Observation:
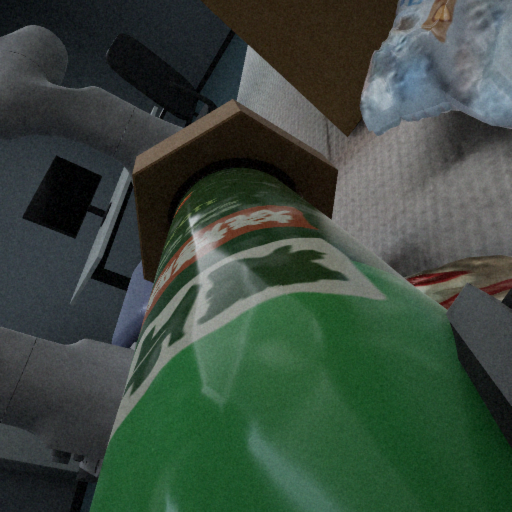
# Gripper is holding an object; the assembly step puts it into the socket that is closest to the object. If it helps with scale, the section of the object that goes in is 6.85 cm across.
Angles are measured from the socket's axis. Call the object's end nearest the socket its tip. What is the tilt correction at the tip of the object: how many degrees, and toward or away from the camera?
13° toward the camera
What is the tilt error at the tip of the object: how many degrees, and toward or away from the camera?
13° away from the camera
